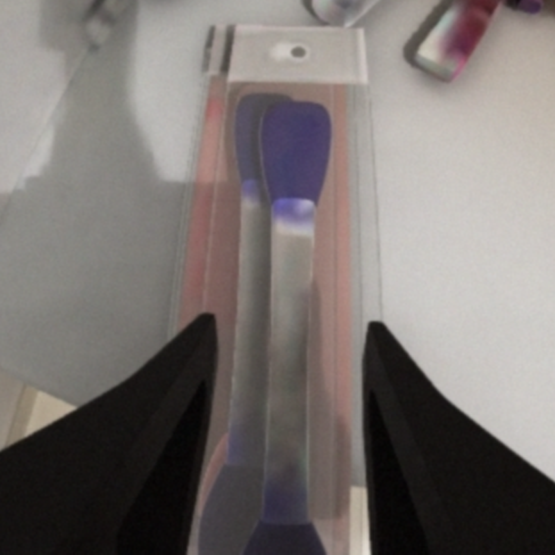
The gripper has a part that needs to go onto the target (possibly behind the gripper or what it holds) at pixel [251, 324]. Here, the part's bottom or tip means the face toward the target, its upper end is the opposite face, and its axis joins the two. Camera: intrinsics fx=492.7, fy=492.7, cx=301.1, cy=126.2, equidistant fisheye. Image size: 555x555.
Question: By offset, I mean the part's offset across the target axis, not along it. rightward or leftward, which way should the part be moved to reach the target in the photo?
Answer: leftward
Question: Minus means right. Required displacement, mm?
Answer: 9.8 mm
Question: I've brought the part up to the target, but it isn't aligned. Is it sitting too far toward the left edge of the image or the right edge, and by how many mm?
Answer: The right edge, 9.8 mm
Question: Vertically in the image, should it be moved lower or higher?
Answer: Lower
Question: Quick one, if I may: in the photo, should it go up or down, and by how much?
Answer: Down, 2.1 mm
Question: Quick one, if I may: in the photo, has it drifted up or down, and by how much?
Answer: Up, 2.1 mm
